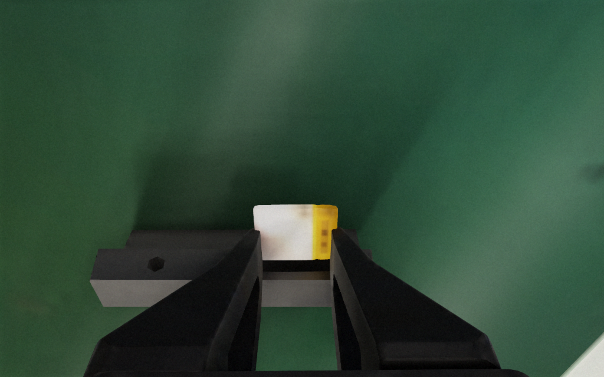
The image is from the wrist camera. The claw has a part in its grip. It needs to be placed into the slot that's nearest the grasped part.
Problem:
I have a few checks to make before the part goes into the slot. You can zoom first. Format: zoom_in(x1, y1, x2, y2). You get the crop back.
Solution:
zoom_in(190, 160, 370, 340)
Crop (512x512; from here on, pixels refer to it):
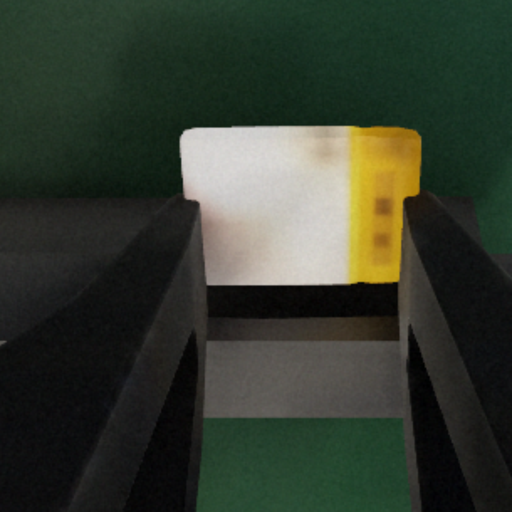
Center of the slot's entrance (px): [298, 296]
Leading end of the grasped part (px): [303, 279]
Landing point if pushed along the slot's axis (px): [302, 294]
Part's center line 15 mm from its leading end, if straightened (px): [304, 197]
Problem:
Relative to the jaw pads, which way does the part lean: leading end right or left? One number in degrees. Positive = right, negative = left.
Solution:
0
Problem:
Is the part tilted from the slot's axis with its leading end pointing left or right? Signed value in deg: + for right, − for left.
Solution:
1
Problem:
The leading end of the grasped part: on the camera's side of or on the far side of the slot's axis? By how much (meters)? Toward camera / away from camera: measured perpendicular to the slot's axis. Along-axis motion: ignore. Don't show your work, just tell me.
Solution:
0.0003 m to the far side
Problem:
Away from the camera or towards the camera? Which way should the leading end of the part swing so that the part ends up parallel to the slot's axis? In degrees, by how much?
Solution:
8° away
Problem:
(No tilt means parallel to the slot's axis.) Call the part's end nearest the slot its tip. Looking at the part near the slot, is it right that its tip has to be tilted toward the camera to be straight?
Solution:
No
